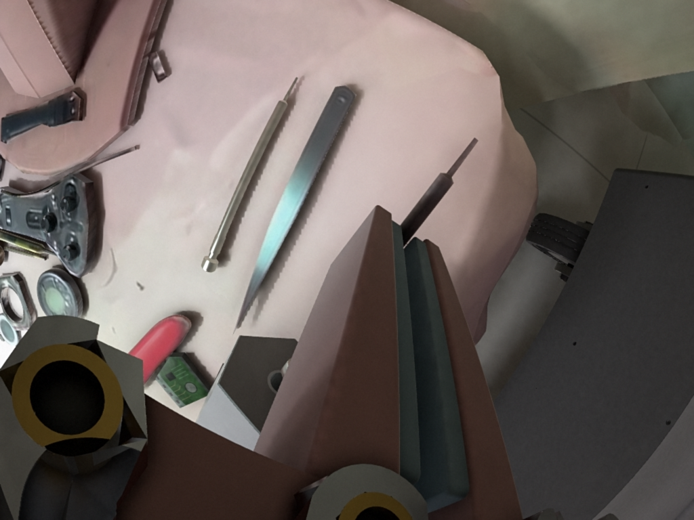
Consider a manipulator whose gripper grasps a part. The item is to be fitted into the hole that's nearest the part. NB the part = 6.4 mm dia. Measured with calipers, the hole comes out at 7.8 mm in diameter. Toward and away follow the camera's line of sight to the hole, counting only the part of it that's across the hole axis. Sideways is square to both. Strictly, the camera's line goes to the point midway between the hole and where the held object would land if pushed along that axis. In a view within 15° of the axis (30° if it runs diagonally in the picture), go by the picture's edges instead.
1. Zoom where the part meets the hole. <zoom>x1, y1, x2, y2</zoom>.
<zoom>230, 330, 330, 430</zoom>
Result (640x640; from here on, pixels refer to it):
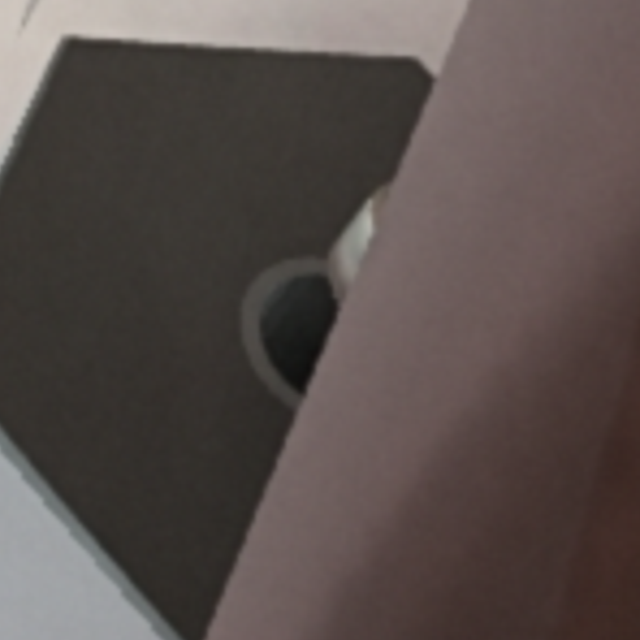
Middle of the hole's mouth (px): [333, 341]
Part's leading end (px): [378, 297]
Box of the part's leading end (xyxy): [319, 244, 437, 351]
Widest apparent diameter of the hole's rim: 160 px
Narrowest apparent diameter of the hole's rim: 121 px
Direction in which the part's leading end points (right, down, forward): [-0.57, 0.76, 0.32]
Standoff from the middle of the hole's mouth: 4.7 mm
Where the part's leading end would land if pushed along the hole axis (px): [340, 343]
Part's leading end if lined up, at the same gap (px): [372, 295]

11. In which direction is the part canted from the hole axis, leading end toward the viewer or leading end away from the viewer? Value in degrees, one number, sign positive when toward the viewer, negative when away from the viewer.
+9.6
